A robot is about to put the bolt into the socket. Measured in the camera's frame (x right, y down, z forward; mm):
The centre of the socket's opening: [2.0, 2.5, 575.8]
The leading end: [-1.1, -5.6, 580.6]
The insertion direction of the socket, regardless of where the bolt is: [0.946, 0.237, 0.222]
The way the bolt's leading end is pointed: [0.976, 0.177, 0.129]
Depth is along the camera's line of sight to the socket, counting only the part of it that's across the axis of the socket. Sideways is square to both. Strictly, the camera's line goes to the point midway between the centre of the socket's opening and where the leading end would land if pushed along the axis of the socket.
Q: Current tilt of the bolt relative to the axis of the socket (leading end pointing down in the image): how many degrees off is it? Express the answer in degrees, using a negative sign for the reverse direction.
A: -4

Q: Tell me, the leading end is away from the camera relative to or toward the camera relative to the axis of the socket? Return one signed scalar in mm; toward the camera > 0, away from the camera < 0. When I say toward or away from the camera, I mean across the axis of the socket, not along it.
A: -5.8

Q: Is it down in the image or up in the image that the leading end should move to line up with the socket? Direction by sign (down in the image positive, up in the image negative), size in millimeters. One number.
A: 7.2

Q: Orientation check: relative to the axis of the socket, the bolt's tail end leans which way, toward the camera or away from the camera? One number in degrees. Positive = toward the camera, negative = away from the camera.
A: -5
